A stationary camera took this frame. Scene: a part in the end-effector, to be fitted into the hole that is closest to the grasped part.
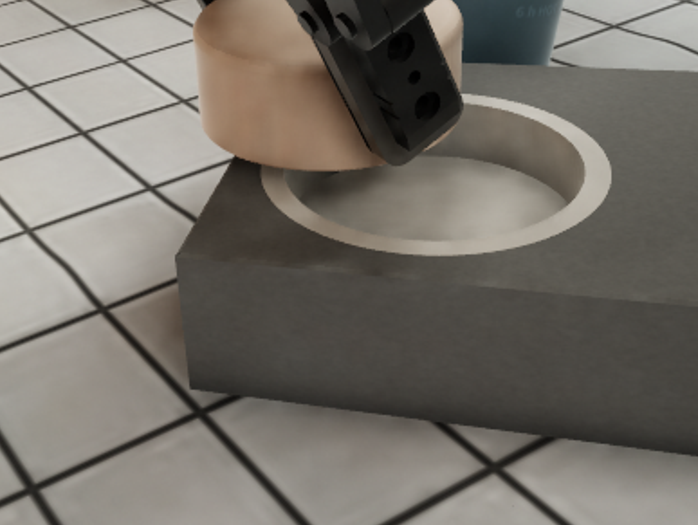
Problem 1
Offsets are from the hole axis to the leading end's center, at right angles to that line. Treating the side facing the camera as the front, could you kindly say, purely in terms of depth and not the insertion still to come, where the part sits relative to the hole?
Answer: Behind it
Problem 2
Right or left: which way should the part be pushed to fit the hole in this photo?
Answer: It should be pushed to the right.
